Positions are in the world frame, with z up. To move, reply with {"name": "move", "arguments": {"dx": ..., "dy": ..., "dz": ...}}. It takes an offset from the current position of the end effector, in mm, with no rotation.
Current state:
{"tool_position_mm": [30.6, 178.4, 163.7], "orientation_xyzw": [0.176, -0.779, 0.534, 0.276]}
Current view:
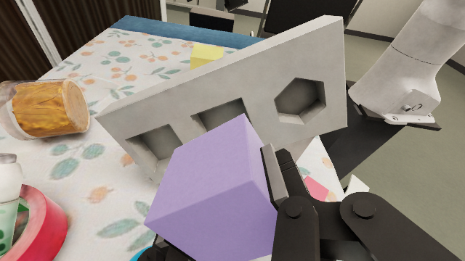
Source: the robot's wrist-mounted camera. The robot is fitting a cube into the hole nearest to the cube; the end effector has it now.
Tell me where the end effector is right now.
[30.6, 178.4, 163.7]
